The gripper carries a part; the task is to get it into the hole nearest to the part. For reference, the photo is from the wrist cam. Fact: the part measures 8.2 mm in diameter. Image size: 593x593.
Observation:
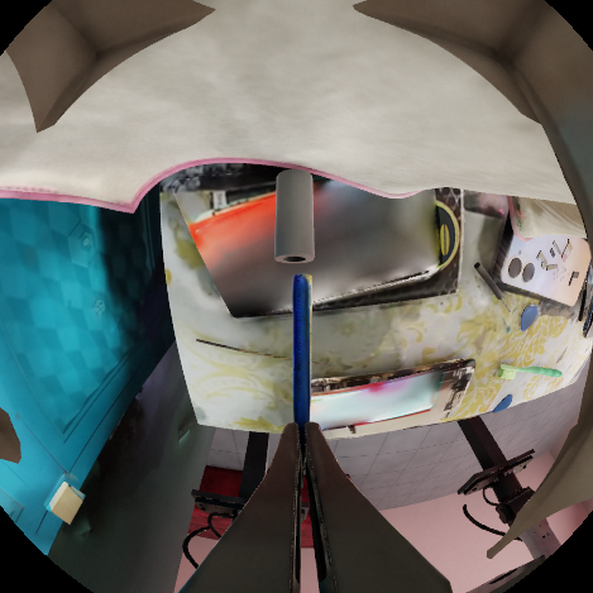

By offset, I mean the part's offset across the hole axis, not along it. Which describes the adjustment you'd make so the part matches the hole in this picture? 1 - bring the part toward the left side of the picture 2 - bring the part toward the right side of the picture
1
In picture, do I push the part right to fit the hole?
No
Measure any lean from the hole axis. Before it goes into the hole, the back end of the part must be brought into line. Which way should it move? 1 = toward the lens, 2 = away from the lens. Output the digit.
2
